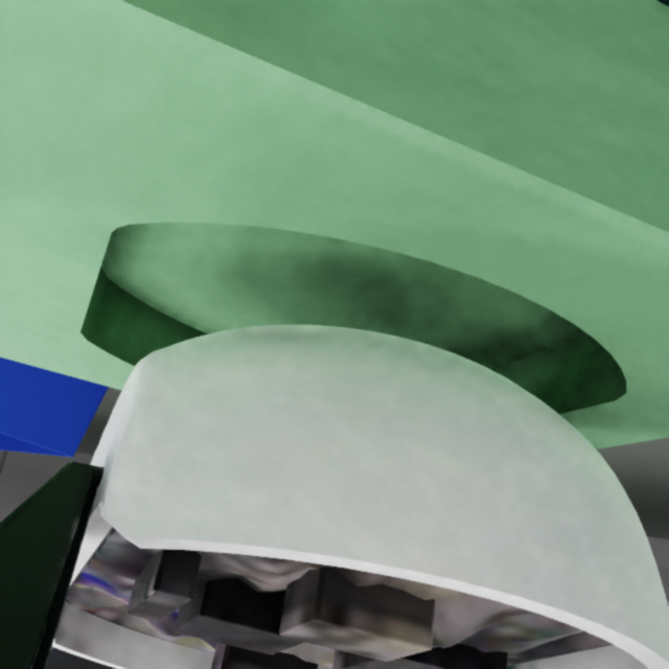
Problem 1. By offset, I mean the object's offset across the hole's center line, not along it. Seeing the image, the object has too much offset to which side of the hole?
The right
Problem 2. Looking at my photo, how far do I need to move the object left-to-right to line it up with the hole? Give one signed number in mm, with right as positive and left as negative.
-4.6 mm
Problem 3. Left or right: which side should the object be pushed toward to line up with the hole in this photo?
left
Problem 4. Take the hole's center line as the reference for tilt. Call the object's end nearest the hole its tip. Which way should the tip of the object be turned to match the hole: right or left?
Right
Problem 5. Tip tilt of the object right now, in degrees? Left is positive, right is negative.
+2°
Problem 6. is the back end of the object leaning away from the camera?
no
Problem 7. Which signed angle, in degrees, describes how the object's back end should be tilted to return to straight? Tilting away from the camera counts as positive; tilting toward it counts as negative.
+14°
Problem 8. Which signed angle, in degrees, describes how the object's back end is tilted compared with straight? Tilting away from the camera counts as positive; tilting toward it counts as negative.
-14°
